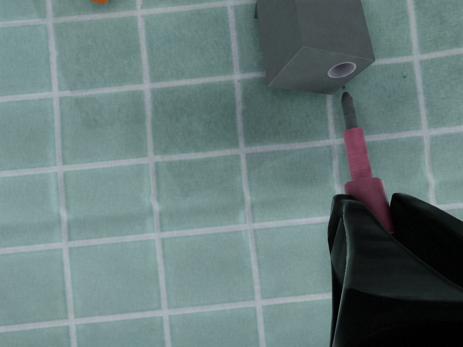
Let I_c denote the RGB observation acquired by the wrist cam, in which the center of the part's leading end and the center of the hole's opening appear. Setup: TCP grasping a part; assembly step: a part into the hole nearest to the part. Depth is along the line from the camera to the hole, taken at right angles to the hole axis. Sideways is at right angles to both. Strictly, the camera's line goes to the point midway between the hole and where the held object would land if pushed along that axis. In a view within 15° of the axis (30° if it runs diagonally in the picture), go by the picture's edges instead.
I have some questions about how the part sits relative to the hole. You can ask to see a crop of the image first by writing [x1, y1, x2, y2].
[270, 30, 410, 170]
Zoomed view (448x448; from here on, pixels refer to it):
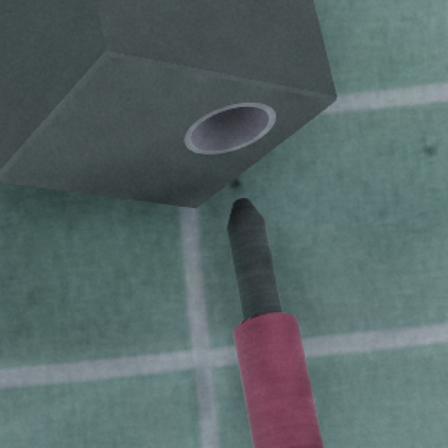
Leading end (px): [240, 201]
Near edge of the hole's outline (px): [225, 110]
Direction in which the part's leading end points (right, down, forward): [-0.03, -0.94, 0.35]
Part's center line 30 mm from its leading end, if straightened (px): [284, 408]
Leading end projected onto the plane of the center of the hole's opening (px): [233, 166]
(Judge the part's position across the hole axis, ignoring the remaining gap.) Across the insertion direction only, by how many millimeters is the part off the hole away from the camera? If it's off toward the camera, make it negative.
+10 mm
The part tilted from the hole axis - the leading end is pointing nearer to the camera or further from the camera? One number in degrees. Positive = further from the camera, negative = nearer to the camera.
6
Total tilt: 6 degrees
